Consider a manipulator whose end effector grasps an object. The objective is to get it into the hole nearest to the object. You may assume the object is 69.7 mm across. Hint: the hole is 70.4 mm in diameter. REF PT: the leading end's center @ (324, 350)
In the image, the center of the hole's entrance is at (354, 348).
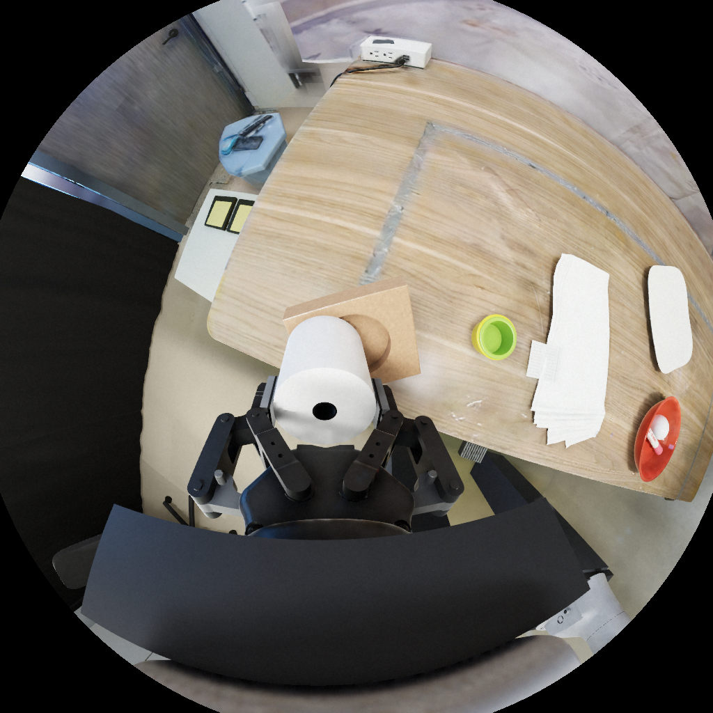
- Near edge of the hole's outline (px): (352, 314)
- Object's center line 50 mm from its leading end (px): (324, 383)
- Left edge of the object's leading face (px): (287, 354)
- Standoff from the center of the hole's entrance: 5 mm
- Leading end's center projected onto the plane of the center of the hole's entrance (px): (324, 347)
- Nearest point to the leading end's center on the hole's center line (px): (354, 351)
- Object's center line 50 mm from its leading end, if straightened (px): (324, 386)
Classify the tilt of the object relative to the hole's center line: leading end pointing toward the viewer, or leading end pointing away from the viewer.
Away
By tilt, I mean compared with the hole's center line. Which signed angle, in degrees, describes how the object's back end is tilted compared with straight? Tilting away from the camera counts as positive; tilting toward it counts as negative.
-3°
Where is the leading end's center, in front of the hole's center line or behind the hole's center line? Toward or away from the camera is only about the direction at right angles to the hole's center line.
In front
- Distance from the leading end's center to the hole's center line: 28 mm
